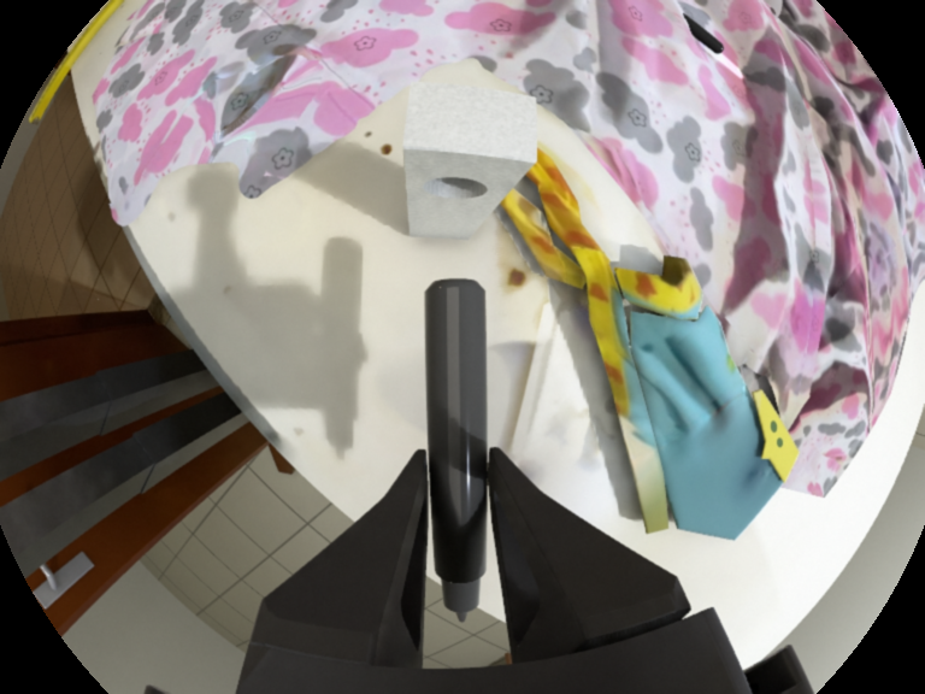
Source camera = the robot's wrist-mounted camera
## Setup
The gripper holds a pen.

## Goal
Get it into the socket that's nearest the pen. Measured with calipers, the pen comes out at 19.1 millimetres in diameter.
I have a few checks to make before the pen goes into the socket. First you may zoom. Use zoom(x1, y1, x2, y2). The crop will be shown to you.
zoom(250, 120, 660, 530)
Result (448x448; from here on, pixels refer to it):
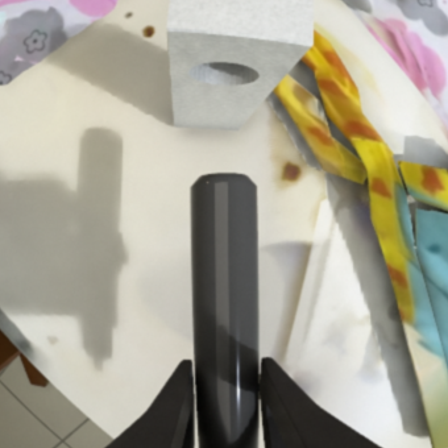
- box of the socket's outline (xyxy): [188, 62, 259, 85]
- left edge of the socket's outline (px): (188, 73)
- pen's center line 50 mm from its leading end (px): (226, 349)
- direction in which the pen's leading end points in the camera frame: [-0.02, -1.00, -0.02]
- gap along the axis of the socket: 30.7 mm
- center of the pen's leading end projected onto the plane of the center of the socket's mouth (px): (229, 75)
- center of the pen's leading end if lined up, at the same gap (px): (218, 176)

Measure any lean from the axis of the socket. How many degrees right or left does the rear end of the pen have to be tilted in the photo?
4° left.

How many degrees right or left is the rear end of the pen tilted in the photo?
4° right.

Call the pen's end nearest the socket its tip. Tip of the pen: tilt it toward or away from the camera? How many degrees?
Toward, 6°

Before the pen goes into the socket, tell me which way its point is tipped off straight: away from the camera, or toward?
Away
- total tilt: 7°
